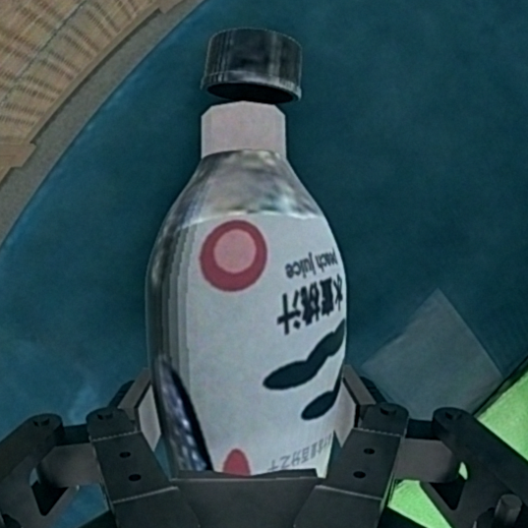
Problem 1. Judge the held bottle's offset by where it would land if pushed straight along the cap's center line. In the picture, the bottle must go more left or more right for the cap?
More right
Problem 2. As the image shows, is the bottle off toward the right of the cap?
No
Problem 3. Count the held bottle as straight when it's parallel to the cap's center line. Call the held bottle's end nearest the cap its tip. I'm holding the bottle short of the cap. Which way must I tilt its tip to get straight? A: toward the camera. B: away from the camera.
A
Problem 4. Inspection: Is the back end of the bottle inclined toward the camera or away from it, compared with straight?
The back end is inclined 7.6° toward the camera.
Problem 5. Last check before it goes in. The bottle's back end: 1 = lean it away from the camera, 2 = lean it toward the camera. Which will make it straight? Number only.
1
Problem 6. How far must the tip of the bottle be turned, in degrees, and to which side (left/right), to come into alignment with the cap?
6.8 degrees, right
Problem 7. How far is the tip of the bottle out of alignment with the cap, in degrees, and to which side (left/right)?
6.8 degrees, left
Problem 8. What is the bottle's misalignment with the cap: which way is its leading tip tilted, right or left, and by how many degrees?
Left, 6.8 degrees
